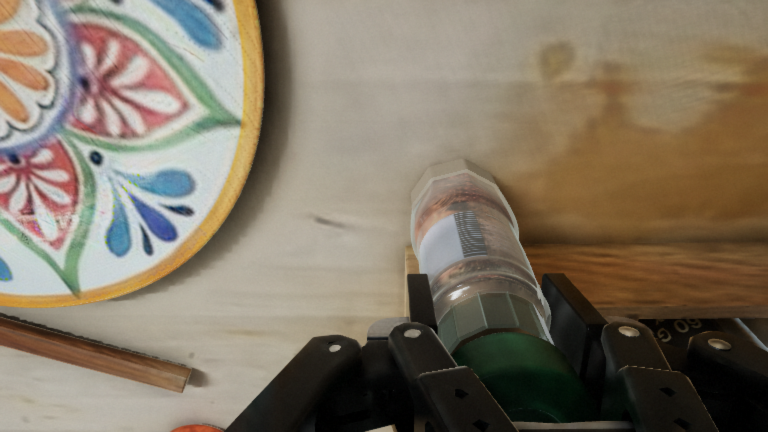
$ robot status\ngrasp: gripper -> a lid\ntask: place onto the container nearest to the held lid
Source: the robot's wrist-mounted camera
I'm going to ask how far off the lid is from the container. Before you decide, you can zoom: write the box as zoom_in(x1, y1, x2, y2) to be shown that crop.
zoom_in(370, 182, 620, 432)
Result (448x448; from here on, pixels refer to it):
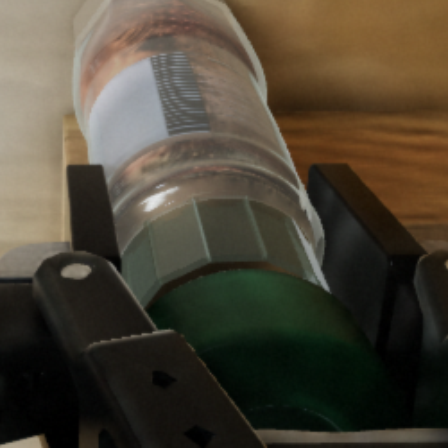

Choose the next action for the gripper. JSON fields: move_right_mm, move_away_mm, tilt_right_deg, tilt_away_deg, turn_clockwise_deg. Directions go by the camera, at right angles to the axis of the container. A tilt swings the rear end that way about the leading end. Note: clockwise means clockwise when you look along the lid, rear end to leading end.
{"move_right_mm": 0.2, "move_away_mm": -1.8, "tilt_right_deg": -2, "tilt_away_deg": 9, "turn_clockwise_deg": 0}
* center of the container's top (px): (230, 334)
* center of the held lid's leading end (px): (241, 376)
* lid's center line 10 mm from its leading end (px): (255, 423)
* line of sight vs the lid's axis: 41°
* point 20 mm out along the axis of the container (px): (259, 439)
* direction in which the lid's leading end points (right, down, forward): [0.02, -0.33, 0.94]
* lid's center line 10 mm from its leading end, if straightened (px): (255, 431)
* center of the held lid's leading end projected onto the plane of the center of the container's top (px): (231, 342)
